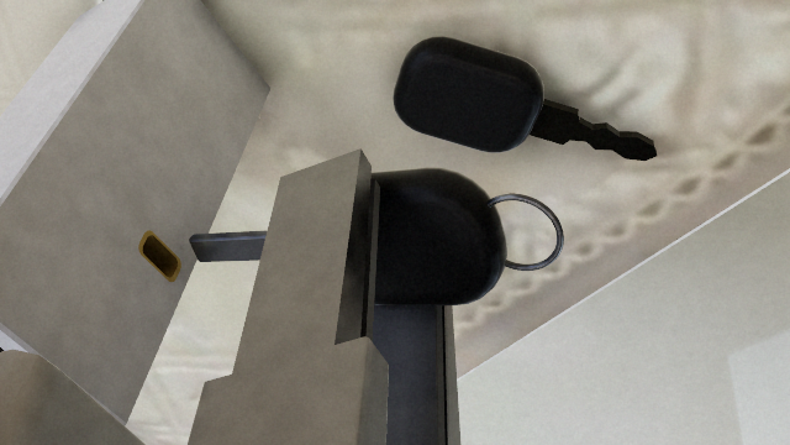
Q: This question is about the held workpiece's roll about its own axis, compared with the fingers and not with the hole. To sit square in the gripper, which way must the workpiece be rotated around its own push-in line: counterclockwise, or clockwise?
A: It must be rotated counterclockwise, by 15 degrees.
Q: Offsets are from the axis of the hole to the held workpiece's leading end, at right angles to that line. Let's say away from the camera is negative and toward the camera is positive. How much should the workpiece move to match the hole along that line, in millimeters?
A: +5.6 mm
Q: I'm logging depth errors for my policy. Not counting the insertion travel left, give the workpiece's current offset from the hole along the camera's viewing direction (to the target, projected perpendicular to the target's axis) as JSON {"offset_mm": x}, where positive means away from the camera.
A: {"offset_mm": 5.6}
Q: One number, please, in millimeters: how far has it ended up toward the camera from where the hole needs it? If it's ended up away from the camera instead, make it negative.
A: -5.6 mm
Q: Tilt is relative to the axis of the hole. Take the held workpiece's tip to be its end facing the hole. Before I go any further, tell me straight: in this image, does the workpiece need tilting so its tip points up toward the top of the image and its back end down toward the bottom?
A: No
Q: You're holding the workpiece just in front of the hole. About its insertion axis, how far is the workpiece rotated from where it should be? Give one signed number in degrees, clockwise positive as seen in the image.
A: +13°
